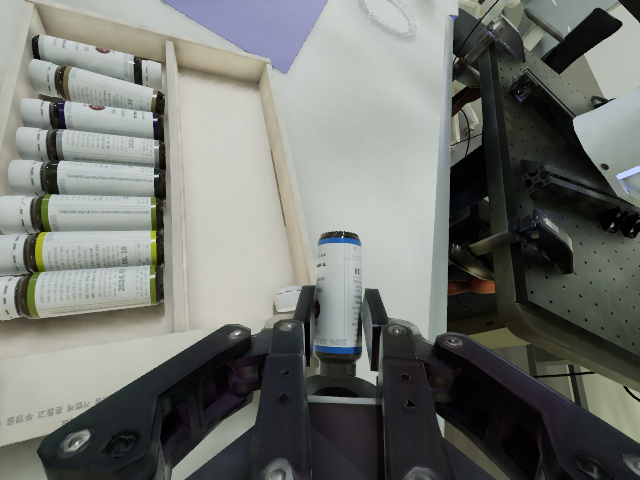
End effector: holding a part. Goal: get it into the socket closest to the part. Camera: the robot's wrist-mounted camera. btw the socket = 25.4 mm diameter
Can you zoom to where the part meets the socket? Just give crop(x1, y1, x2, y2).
crop(200, 190, 460, 450)
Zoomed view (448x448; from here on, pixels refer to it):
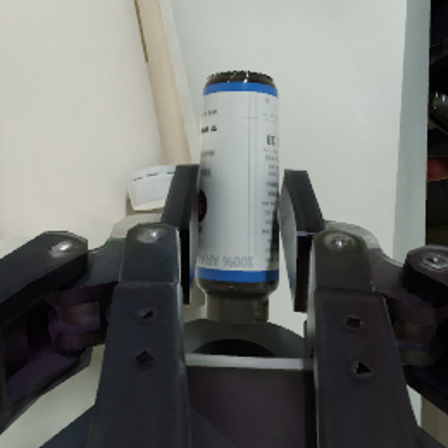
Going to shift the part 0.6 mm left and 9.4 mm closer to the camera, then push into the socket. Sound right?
No. Swing the part's back end 19° closer to the camera, pivoting on its leading end. Then make that move, and slide it straight in.
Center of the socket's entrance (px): (233, 366)
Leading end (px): (236, 317)
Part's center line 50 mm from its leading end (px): (239, 142)
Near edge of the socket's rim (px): (233, 398)
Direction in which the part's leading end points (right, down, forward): [-0.03, 0.97, -0.25]
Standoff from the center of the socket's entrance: 8.4 mm
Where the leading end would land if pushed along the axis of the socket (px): (236, 345)
